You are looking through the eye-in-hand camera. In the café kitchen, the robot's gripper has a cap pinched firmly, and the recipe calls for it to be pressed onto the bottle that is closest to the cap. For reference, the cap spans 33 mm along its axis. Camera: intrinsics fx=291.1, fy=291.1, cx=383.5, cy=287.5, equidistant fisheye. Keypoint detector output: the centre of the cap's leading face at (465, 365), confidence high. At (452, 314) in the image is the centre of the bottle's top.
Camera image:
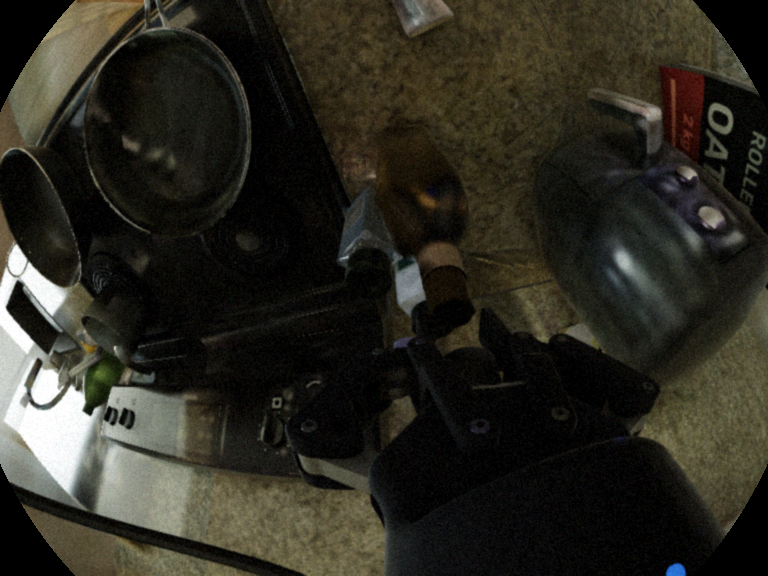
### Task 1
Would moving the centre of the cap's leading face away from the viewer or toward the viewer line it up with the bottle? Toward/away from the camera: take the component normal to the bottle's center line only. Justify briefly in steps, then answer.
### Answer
Leading end at (465, 365), bottle at (452, 314)
Gap along the axis ≈ 25.7 mm
Pushed straight on, it lands at (456, 326)
Its miss has a component of 11.9 px away from the viewer
Scale that way ≈ 1.15 px/mm
Offset = 11.9 / 1.15 = 10.3 mm
Answer: Toward
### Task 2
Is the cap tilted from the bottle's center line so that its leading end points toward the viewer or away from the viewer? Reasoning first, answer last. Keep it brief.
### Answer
Leading end at (465, 365)
10 mm back along its center line: (468, 381)
If it were straight, that would be at (468, 382)
The difference has a component of 1.0 px toward the viewer
At about 0.91 px/mm, that's 1.0 / 0.91 = 1.1 mm
Its rear end leans asin(1.1 / 10) = 6° that way, so its leading end points away from the viewer
Answer: Away
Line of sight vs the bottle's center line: 50 deg
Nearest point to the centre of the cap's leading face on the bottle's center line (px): (462, 354)
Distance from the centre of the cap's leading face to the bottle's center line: 10.4 mm
